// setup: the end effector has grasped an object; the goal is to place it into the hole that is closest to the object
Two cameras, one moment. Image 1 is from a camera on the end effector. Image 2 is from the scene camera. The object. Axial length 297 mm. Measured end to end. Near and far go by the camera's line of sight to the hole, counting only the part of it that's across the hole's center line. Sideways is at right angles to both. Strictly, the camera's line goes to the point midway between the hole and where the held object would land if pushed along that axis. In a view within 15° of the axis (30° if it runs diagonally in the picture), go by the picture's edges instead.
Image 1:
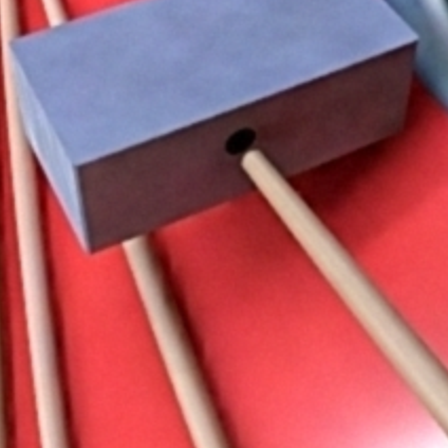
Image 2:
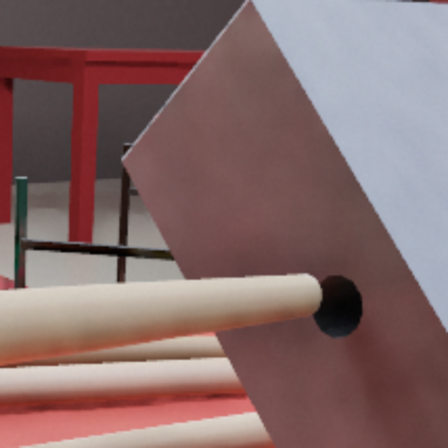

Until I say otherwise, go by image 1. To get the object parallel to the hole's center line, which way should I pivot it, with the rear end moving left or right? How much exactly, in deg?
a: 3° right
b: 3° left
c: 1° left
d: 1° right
b
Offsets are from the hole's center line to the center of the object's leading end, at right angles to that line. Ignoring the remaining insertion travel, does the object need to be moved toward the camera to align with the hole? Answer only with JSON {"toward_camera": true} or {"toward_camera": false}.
{"toward_camera": false}
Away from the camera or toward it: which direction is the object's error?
Toward the camera.
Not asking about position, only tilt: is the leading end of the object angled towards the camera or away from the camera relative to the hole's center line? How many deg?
away, 5°
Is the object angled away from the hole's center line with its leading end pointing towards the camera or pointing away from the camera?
away
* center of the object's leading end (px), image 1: (250, 157)
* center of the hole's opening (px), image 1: (240, 141)
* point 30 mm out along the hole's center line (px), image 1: (322, 257)
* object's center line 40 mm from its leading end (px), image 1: (371, 307)
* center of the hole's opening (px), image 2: (336, 306)
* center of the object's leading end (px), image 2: (306, 295)
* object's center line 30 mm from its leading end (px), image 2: (100, 317)
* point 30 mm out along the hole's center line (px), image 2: (124, 345)
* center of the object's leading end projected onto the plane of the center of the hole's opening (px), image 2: (343, 289)
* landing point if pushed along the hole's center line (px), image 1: (235, 136)
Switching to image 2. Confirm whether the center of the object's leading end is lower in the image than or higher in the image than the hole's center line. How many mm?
higher, 2 mm
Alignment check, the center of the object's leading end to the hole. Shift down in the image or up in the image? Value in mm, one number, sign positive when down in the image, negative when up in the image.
2
